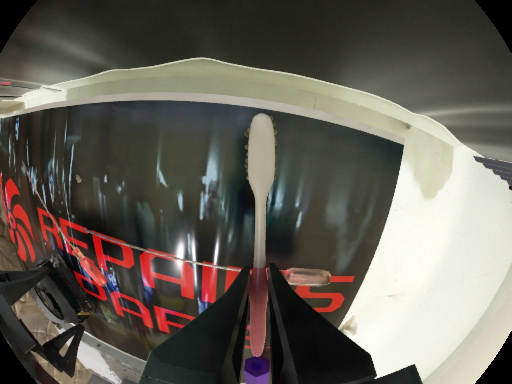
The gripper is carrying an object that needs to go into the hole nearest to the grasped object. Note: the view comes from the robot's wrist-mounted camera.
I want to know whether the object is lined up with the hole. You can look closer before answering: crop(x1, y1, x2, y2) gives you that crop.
crop(210, 284, 310, 384)
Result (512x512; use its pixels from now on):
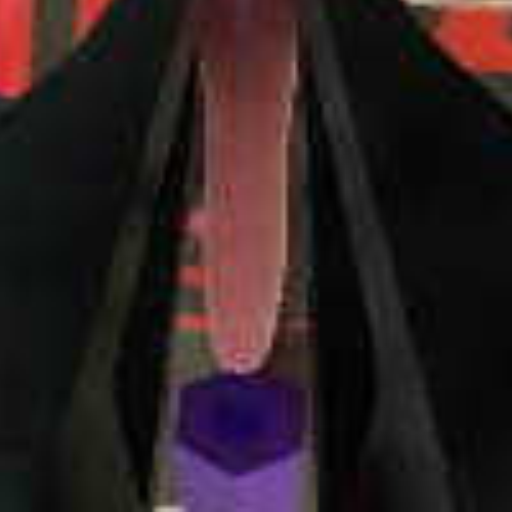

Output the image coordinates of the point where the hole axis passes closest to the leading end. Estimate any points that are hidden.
(241, 351)

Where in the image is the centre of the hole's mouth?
(241, 418)

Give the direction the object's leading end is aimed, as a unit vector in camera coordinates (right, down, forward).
[-0.01, 0.95, 0.31]

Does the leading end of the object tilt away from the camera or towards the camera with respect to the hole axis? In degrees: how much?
5° away

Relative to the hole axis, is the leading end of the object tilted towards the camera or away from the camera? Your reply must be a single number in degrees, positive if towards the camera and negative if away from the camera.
-5

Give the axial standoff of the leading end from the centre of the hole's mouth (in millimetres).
28.8

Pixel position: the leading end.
(240, 367)

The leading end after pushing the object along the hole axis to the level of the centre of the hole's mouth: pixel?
(241, 433)

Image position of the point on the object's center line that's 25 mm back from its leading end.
(242, 304)
